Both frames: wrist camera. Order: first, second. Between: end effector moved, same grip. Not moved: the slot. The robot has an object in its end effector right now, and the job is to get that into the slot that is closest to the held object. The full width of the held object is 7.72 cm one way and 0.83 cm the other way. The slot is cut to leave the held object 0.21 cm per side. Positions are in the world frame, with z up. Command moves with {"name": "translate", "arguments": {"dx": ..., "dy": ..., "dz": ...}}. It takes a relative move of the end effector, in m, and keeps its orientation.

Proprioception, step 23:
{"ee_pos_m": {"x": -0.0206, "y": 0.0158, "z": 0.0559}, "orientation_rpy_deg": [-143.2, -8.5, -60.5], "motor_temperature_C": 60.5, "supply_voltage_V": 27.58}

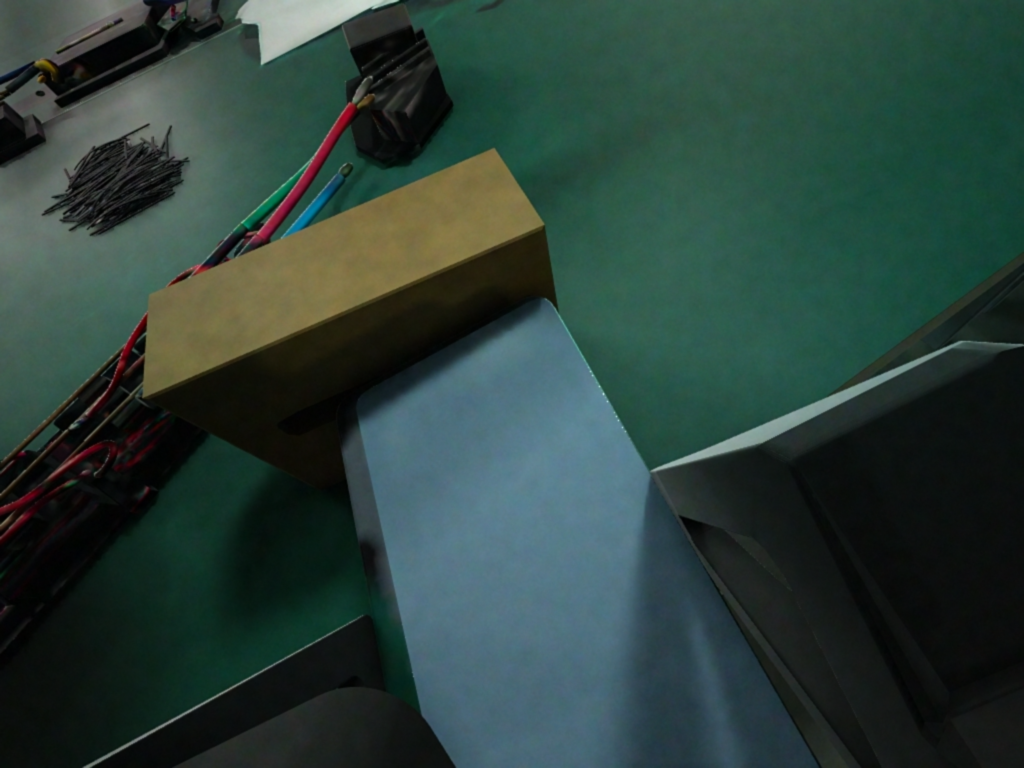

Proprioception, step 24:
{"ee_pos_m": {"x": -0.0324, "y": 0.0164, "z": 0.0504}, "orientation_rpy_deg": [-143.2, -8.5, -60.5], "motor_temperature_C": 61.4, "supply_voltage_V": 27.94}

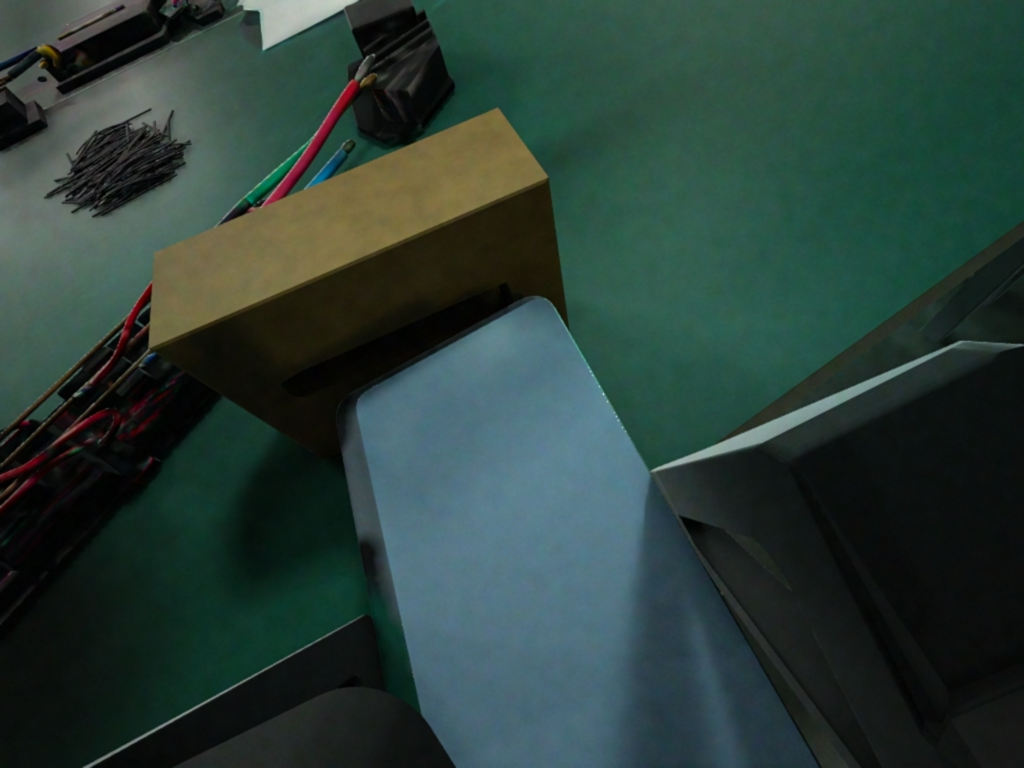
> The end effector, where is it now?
{"x": -0.0324, "y": 0.0164, "z": 0.0504}

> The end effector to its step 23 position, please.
{"name": "translate", "arguments": {"dx": 0.0118, "dy": -0.0006, "dz": 0.0055}}
